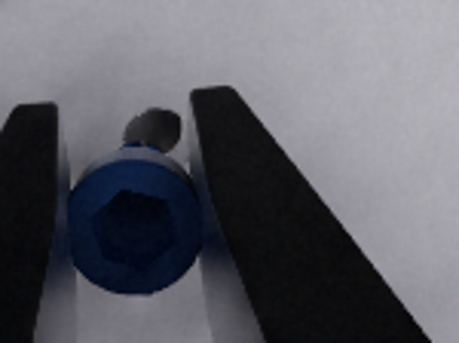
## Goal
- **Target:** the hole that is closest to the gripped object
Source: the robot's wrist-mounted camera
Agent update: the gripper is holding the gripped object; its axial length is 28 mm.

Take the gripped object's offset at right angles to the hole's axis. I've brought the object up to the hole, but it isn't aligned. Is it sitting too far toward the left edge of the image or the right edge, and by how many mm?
The left edge, 3 mm

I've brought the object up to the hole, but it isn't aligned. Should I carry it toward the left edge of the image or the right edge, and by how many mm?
The right edge, 3 mm

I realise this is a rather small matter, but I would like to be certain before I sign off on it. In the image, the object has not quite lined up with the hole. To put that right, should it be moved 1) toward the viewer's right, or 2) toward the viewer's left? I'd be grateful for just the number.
1

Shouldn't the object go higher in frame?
Yes

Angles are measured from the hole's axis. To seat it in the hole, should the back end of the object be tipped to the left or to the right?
right
